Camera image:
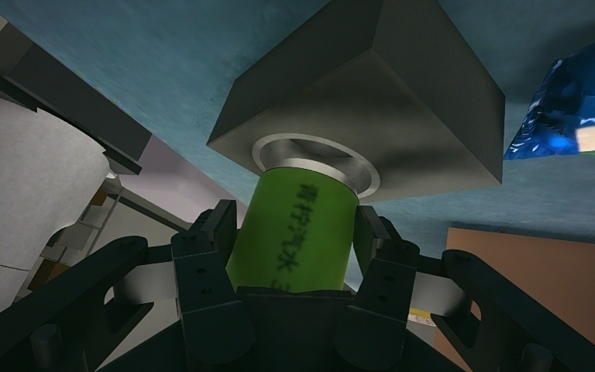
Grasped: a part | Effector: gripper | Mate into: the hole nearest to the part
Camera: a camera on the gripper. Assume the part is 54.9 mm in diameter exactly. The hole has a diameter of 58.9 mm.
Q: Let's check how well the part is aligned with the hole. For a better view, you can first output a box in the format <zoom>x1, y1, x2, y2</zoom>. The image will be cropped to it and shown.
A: <zoom>220, 50, 500, 330</zoom>
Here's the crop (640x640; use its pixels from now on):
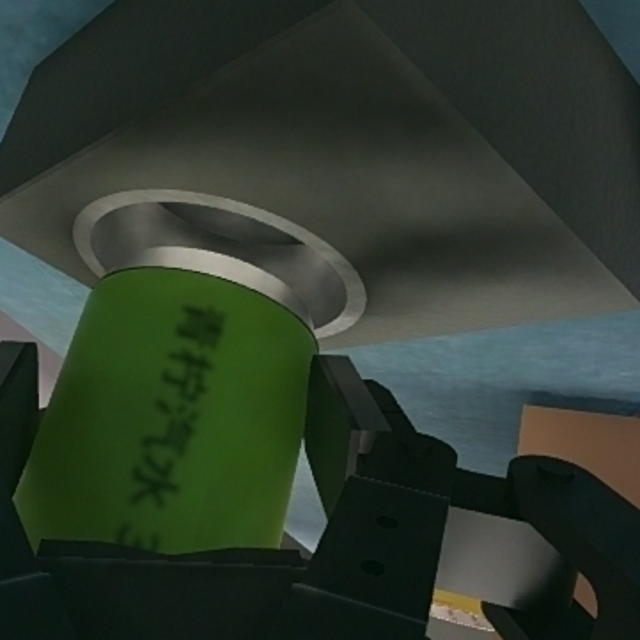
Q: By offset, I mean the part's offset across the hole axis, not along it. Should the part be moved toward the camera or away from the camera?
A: toward the camera
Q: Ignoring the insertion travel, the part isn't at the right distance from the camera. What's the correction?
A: Bring it closer to the camera.
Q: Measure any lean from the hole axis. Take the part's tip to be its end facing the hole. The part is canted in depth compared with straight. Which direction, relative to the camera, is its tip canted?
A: Away from the camera
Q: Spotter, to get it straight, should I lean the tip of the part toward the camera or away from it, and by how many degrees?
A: Toward the camera, 3°
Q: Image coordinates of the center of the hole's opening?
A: (215,276)
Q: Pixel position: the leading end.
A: (209,304)
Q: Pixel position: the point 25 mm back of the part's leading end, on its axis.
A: (181,401)
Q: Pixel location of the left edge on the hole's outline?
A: (89,241)
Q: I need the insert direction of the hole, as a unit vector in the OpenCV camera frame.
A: [0.27, -0.89, 0.38]
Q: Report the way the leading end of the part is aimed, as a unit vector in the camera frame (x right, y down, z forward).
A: [0.27, -0.86, 0.43]
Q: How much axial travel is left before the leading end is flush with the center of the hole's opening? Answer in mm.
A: 2 mm
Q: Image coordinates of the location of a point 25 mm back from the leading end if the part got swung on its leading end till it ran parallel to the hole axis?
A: (181,402)
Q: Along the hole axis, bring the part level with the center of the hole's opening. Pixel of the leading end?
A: (212,295)
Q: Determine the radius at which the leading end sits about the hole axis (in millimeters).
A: 10
